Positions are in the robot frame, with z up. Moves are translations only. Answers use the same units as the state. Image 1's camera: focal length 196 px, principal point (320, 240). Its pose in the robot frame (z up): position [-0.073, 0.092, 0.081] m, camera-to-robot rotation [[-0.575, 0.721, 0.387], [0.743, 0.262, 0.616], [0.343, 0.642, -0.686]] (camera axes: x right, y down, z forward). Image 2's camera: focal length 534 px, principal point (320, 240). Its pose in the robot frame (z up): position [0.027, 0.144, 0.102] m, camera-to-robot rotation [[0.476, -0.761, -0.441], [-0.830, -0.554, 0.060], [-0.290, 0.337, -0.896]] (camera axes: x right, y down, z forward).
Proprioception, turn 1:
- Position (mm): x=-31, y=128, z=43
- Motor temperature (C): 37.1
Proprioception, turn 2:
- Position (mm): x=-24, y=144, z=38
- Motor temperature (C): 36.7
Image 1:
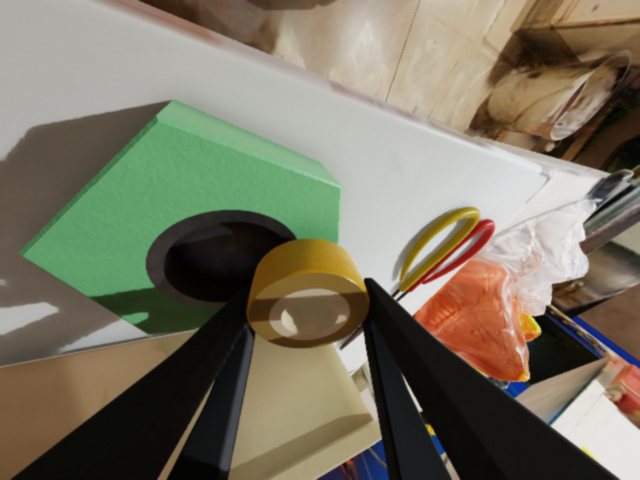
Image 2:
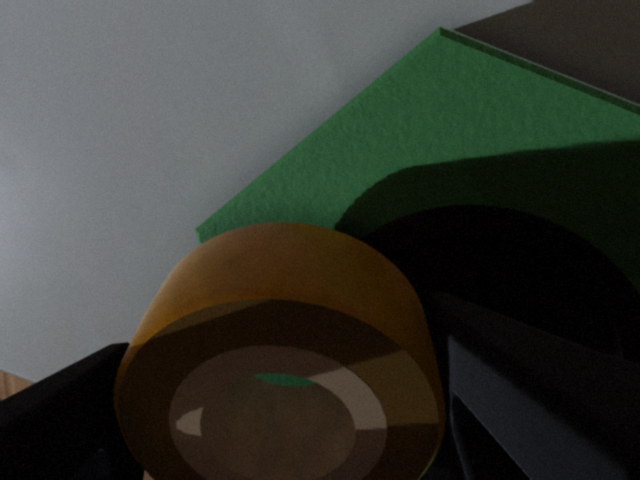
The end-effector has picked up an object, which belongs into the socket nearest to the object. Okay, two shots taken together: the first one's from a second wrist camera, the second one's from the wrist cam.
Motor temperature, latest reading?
36.7 C
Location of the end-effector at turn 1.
x=-31, y=128, z=43
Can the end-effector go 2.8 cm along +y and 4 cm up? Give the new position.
x=-24, y=172, z=78
